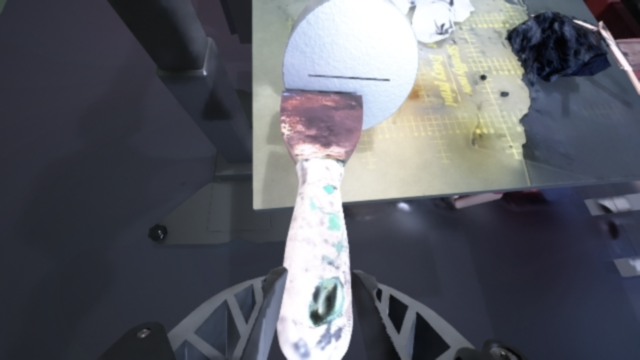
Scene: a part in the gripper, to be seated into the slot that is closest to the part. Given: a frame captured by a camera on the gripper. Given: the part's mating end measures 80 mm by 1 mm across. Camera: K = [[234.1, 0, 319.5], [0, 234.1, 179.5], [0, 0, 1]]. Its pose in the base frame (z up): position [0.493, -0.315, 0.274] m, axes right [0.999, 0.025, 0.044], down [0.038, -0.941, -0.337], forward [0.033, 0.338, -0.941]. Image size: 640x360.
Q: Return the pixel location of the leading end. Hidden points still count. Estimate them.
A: (322, 93)

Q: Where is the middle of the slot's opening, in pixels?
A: (349, 77)

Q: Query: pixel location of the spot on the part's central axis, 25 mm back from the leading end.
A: (322, 106)

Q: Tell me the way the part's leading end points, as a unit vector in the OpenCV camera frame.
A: [0.02, -0.74, 0.67]

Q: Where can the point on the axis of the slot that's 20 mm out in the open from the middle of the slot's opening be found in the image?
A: (351, 87)

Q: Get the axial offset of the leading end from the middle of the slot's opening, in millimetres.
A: 7 mm

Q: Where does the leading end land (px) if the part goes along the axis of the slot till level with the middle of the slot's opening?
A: (322, 89)

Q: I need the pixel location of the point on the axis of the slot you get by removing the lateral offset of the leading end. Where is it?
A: (350, 81)

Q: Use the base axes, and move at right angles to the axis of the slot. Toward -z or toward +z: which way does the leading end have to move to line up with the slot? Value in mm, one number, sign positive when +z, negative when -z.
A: 12

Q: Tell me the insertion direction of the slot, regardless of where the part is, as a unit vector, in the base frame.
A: [0.00, 0.92, -0.39]

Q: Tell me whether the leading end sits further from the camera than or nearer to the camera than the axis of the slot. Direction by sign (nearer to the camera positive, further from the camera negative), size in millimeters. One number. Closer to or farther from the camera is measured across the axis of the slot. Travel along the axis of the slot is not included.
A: -8

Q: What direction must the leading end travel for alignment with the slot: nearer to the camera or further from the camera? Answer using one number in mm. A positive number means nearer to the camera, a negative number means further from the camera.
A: 8

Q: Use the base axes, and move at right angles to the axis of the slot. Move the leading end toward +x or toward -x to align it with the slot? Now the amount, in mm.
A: +x, 26 mm

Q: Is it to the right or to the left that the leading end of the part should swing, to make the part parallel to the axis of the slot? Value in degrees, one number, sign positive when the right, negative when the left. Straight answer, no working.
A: -1

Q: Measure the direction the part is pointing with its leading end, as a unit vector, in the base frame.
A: [0.01, 0.92, -0.38]

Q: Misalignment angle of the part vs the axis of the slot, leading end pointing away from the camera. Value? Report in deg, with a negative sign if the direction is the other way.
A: 0

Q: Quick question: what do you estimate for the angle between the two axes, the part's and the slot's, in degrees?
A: 1°

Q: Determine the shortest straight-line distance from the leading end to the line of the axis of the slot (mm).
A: 29 mm
